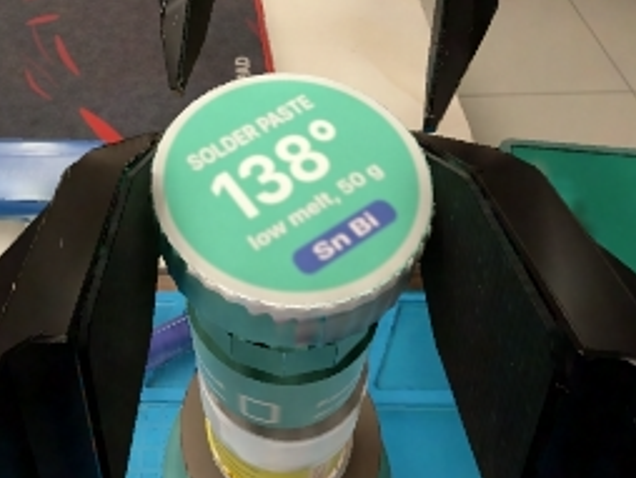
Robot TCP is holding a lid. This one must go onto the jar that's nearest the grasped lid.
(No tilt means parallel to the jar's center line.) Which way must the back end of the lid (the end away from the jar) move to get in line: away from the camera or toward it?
Away from the camera

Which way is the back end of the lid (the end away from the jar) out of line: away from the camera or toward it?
Toward it

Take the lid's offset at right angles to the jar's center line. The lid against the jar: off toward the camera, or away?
toward the camera

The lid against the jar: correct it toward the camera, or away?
away

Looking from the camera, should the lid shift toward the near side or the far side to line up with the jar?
Far side
